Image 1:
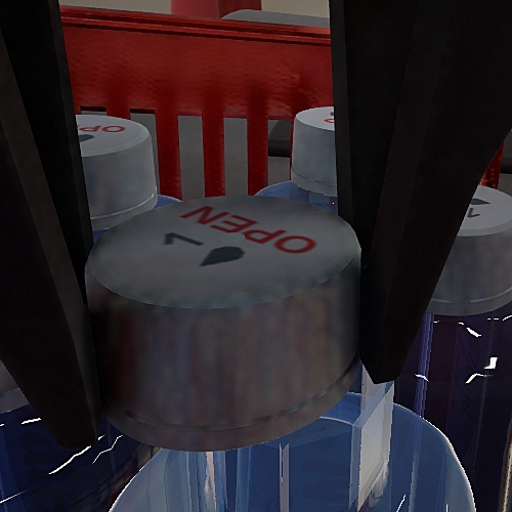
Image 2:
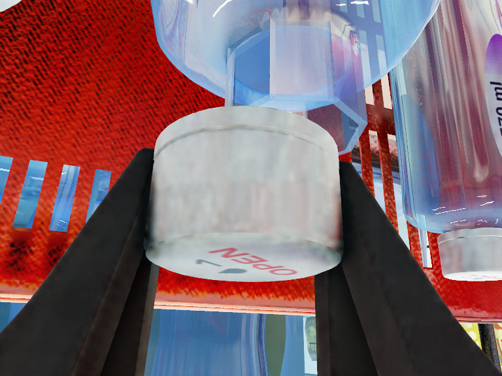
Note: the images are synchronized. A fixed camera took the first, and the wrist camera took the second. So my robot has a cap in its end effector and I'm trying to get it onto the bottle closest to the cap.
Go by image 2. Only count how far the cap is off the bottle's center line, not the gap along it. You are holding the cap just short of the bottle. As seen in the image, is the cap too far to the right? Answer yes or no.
No
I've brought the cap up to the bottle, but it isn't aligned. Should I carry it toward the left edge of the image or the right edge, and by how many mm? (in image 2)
The right edge, 8.3 mm
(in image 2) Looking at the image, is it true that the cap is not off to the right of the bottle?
Yes
